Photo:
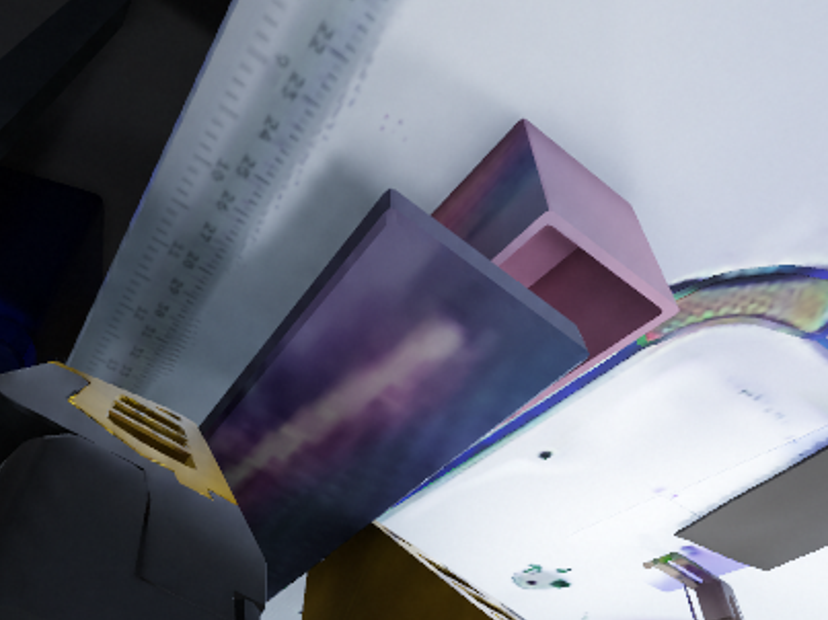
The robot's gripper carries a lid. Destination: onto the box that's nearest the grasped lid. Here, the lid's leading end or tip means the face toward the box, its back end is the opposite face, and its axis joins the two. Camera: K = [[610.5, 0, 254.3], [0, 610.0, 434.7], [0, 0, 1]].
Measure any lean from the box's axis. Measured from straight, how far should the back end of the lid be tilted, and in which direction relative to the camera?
8.0°, away from the camera
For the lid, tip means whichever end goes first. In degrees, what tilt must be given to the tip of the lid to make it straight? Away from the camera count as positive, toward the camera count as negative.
-8.0°
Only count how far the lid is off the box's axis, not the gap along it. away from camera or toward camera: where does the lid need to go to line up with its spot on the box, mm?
away from camera, 10.5 mm
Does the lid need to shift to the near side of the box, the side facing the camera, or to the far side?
far
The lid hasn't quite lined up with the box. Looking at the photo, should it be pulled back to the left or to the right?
It should be pulled back to the right.
